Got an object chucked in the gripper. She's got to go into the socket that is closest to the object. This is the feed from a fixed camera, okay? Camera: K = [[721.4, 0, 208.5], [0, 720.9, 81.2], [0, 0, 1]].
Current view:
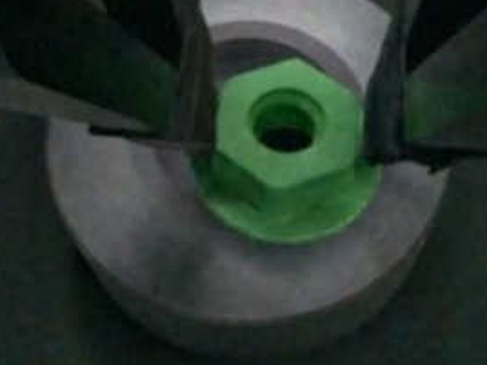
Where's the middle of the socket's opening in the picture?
(245, 117)

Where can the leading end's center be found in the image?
(284, 156)

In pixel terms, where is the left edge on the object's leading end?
(191, 156)

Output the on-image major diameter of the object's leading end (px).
189

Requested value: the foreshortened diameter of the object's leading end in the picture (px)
162

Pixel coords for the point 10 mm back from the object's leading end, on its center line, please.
(286, 127)

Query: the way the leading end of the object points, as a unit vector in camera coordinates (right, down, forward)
[0.06, 0.60, 0.80]

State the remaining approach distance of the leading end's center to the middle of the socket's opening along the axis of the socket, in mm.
2 mm

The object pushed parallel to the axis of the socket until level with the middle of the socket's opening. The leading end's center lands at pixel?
(284, 161)

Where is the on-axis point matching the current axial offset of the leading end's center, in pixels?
(245, 112)

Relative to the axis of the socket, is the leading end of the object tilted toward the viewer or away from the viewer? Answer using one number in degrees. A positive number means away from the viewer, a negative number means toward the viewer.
-4

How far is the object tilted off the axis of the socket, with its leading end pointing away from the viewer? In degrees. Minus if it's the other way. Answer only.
-4

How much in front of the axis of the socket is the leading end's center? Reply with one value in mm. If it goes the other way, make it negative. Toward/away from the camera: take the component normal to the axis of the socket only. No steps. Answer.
10

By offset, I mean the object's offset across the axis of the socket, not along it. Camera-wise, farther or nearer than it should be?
Nearer

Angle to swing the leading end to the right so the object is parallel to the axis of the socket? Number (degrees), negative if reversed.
1

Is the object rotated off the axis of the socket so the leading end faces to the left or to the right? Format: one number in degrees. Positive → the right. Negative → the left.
-1
